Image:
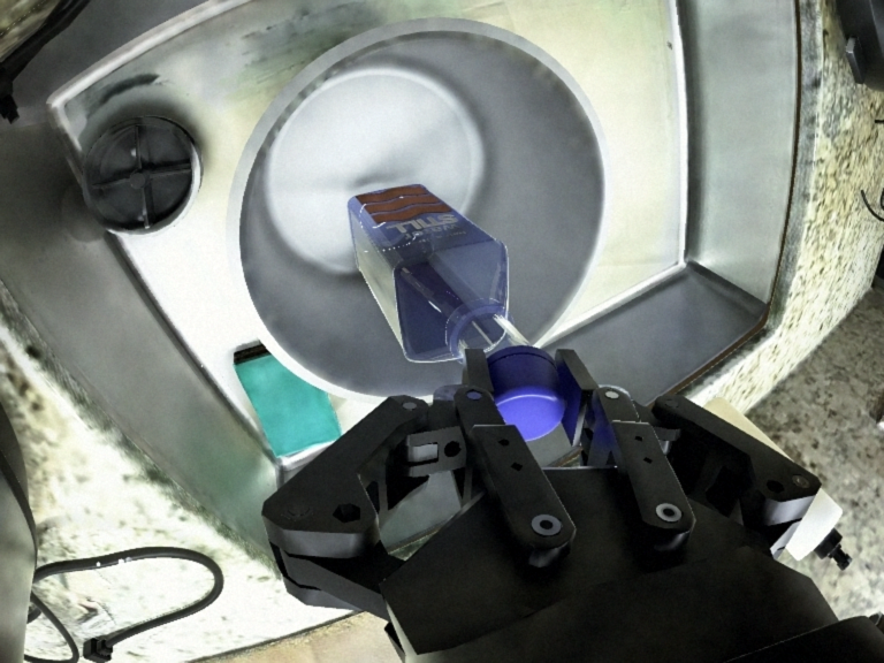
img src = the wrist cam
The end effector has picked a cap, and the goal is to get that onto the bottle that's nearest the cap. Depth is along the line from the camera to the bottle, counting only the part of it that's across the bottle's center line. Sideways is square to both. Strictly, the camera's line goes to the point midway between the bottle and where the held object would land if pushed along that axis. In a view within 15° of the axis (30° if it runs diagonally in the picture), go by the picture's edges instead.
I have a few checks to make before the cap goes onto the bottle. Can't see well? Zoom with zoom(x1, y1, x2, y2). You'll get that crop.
zoom(430, 280, 600, 450)
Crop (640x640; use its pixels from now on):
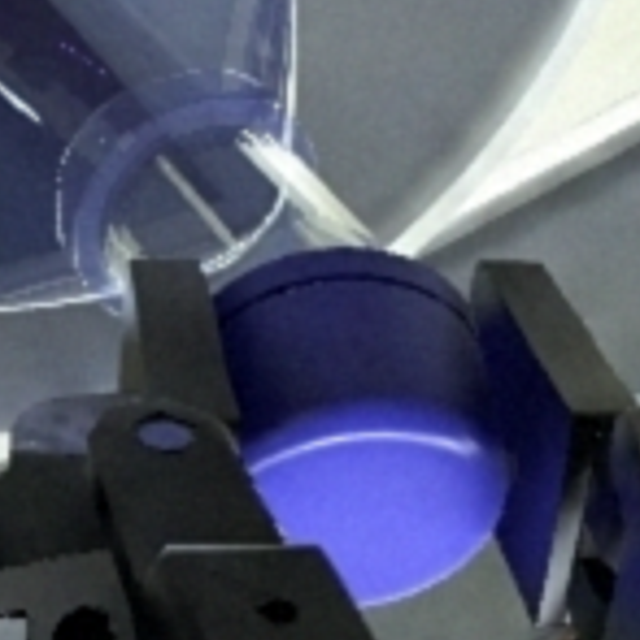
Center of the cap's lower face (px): [328, 360]
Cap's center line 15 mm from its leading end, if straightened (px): [402, 449]
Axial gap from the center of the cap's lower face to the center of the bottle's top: 11 mm
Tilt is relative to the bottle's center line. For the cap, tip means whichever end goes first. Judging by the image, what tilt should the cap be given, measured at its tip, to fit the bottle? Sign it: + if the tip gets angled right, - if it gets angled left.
-21°
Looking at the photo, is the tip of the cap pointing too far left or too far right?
It's pointing too far right.
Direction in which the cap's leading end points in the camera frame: [0.01, -0.63, 0.78]
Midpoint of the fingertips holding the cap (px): [324, 355]
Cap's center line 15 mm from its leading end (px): [346, 467]
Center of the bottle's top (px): [284, 315]
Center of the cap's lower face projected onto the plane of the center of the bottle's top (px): [280, 303]
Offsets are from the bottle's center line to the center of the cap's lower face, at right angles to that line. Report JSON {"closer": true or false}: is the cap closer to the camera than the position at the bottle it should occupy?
{"closer": true}
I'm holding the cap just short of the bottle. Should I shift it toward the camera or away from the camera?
I should shift it away from the camera.
